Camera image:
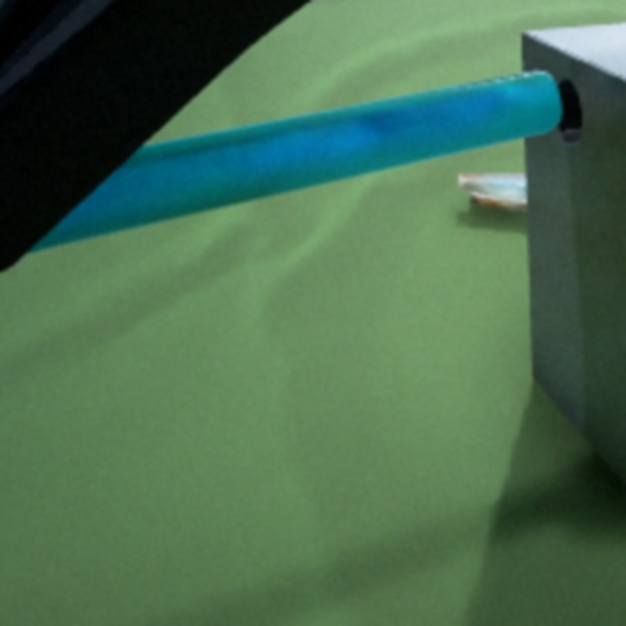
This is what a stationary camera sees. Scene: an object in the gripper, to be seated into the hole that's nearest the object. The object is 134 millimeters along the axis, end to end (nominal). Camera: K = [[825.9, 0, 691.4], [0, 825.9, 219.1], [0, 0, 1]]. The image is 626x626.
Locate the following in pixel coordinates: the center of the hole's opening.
(568,113)
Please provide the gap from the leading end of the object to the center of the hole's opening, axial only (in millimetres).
3 mm
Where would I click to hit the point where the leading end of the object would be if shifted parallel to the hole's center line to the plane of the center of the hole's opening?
(571,96)
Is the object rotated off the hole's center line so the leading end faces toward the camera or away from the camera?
toward
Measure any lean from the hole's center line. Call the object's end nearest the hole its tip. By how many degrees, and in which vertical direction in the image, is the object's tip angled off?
4.2° up
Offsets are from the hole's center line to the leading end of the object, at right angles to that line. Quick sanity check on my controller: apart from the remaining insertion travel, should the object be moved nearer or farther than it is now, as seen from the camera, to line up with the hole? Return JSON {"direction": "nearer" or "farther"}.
{"direction": "farther"}
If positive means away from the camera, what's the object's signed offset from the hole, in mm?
-2 mm
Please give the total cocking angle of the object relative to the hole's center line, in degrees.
5.4°
